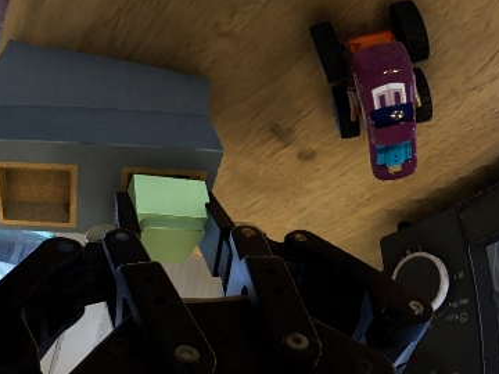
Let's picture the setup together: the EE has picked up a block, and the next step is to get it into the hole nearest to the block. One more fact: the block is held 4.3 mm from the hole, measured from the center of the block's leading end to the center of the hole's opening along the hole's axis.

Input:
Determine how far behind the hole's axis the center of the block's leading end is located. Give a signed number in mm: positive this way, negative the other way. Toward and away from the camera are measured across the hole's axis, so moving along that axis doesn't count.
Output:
-4.8

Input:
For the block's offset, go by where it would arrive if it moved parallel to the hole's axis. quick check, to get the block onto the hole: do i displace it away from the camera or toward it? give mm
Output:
away from the camera, 4.8 mm

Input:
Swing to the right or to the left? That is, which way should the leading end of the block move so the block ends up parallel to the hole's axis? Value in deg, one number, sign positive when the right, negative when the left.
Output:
-2

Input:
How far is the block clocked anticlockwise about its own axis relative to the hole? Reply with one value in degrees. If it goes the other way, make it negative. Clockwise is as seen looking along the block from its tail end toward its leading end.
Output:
-6

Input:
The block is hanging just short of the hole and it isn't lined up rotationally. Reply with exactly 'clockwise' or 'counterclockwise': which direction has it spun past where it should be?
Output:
clockwise

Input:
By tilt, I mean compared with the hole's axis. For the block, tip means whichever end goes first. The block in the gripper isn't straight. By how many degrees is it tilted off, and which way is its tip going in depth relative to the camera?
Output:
11°, tip toward the camera

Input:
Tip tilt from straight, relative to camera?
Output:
11° toward the camera.

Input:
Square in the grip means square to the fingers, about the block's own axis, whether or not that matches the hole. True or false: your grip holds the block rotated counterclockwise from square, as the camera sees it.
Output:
False
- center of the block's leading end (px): (159, 200)
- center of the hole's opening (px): (159, 201)
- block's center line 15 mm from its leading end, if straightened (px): (163, 224)
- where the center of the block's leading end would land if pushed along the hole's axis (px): (158, 194)
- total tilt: 11°
